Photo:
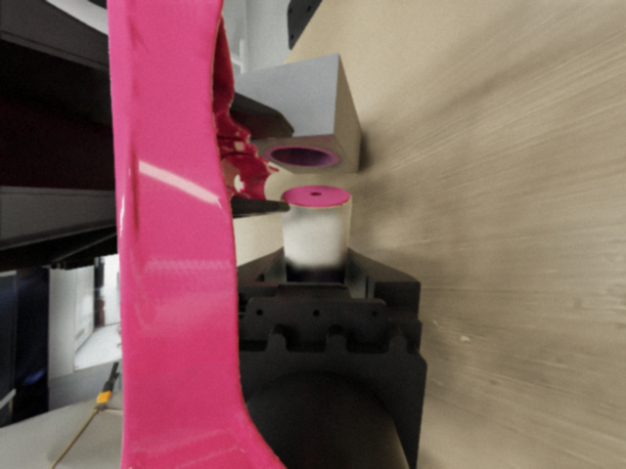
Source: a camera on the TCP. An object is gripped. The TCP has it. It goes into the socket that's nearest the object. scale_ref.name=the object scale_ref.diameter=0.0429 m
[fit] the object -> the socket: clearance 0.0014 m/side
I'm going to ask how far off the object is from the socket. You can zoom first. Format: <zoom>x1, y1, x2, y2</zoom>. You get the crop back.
<zoom>170, 30, 510, 370</zoom>
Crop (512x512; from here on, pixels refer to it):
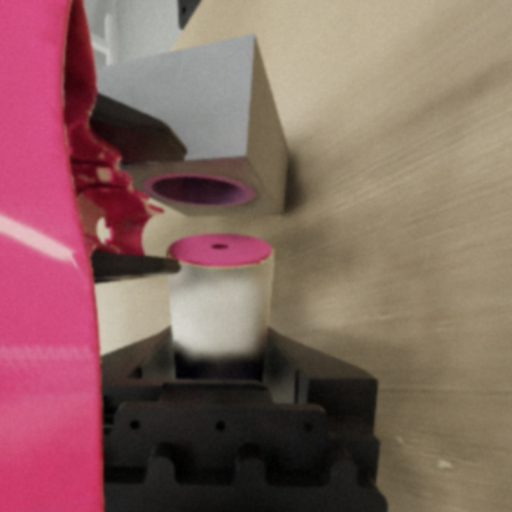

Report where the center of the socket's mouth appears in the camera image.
(199, 192)

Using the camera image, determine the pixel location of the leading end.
(220, 246)

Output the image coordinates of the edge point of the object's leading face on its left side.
(166, 246)

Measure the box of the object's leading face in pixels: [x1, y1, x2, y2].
[166, 232, 274, 264]

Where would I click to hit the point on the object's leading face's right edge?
(274, 246)

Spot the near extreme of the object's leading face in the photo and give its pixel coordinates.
(223, 264)

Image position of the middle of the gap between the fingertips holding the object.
(221, 333)

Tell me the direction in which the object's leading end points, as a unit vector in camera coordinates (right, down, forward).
[0.00, -0.88, -0.47]

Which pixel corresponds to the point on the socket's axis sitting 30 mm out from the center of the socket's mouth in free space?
(195, 254)

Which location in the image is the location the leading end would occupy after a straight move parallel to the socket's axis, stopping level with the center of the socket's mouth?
(225, 172)

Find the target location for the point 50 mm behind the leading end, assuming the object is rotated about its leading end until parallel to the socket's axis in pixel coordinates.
(212, 368)

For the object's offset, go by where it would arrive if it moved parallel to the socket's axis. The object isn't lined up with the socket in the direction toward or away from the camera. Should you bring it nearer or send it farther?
Farther

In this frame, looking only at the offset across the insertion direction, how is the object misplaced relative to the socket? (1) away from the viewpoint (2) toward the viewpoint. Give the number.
2

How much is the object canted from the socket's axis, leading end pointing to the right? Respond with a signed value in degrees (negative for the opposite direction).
-4

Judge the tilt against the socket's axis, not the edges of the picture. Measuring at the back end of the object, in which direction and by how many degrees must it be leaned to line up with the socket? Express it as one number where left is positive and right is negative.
+4°

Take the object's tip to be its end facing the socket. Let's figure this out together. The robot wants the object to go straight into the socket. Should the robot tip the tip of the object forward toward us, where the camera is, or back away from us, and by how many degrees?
Back away from us, 23 degrees.

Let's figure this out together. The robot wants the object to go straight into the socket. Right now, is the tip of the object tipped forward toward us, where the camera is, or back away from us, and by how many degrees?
Forward toward us, 23 degrees.

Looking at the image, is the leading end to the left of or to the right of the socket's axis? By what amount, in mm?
Right, 10.7 mm

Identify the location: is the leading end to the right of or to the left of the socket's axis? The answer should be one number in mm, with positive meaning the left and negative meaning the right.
-10.7
